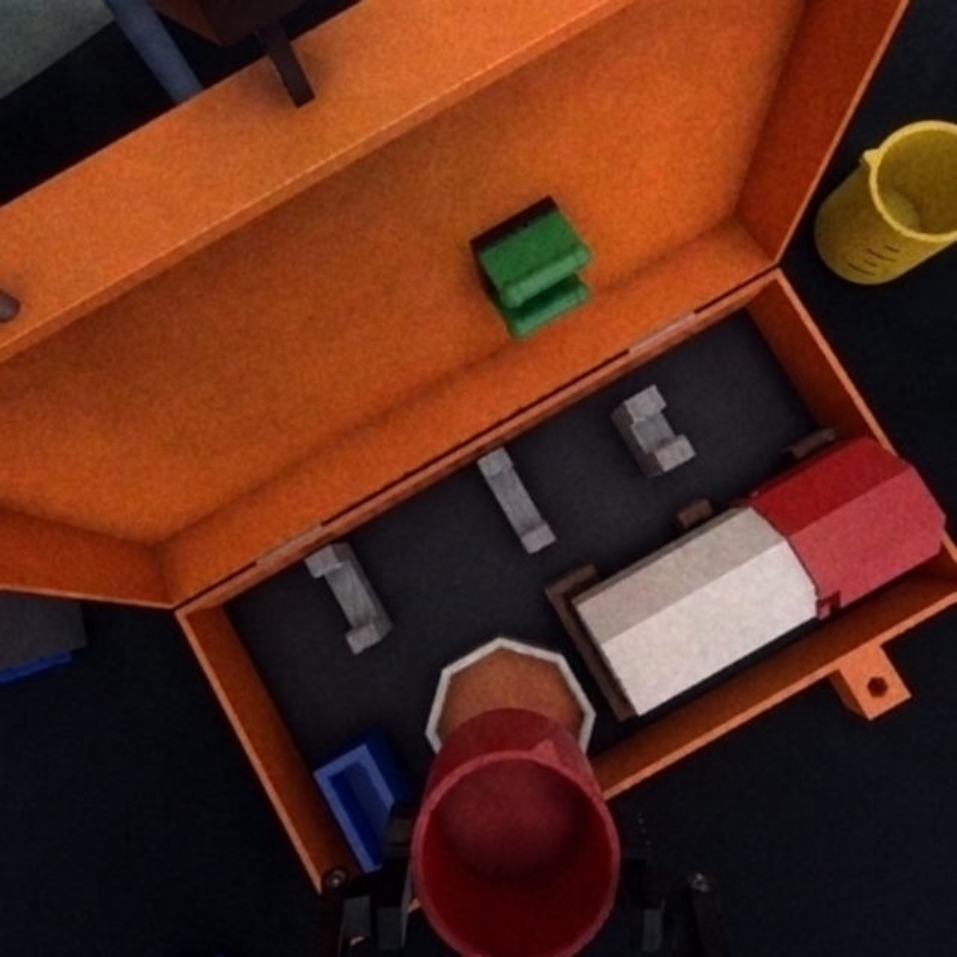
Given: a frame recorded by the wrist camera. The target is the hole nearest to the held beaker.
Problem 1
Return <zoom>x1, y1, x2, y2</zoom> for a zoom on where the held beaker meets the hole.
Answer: <zoom>330, 560, 680, 910</zoom>
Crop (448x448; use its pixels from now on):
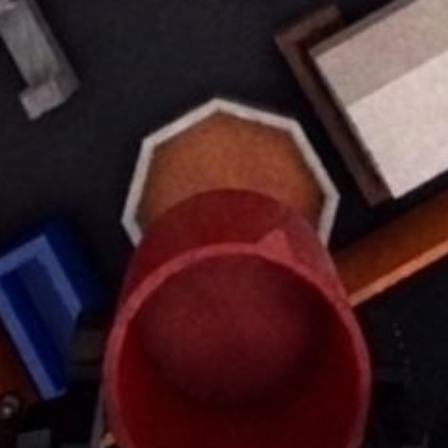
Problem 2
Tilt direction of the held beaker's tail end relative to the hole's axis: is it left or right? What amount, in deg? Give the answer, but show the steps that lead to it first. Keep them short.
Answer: Leading end at (231, 298)
30 mm back along its center line: (234, 354)
If it were straight, that would be at (232, 358)
The difference has a component of 1.6 px right
At about 4.49 px/mm, that's 1.6 / 4.49 = 0.4 mm
Its tail end leans asin(0.4 / 30) = 1° that way, so its leading end points left
So: 1 degree right
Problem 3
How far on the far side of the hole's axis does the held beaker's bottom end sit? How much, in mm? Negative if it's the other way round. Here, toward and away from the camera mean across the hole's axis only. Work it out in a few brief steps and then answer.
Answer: Leading end at (231, 298), hole at (230, 209)
Gap along the axis ≈ 50.8 mm
Pushed straight in, it lands at (229, 228)
Its miss has a component of 19.5 px away from the camera
Scale that way ≈ 3.15 px/mm
Offset = 19.5 / 3.15 = 6.2 mm
So: 6.2
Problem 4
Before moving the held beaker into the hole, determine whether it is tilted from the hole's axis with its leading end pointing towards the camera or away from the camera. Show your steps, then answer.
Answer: Leading end at (231, 298)
30 mm back along its center line: (234, 354)
If it were straight, that would be at (232, 358)
The difference has a component of 4.0 px towards the camera
At about 4.65 px/mm, that's 4.0 / 4.65 = 0.9 mm
Its tail end leans asin(0.9 / 30) = 2° that way, so its leading end points away from the camera
So: away
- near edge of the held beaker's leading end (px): (227, 187)
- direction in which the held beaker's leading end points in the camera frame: [0.03, 0.10, 1.00]
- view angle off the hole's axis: 18 degrees
